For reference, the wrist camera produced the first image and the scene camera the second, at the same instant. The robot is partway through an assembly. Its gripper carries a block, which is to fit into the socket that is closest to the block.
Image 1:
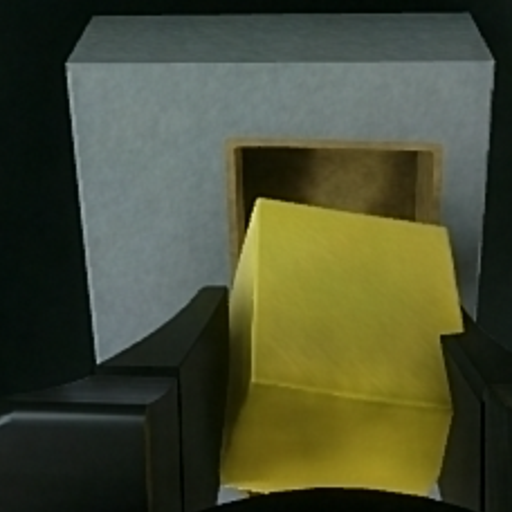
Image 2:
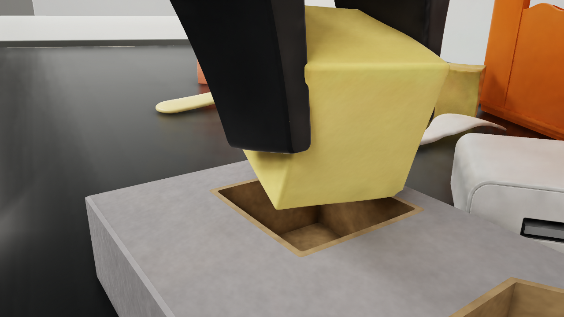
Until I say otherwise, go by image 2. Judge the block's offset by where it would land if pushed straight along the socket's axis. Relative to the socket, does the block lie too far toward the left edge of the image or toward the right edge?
It lies too far toward the left edge.
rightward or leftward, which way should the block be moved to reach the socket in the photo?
rightward
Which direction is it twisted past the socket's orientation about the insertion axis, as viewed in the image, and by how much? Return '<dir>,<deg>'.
clockwise,12.1
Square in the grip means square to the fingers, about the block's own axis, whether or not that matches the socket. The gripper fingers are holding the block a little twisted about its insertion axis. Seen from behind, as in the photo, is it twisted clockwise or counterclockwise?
Clockwise
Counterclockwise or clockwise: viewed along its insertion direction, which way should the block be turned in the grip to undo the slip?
It should be turned counterclockwise in the grip.
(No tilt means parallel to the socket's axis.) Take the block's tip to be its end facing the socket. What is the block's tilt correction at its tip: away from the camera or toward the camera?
The tip needs 13.8° toward the camera.
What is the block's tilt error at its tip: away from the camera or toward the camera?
The tip is off by 13.8° away from the camera.
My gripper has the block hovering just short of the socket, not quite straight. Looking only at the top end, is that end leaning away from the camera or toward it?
Toward the camera.
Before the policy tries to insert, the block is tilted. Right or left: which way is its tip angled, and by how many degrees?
Left, 11.2 degrees
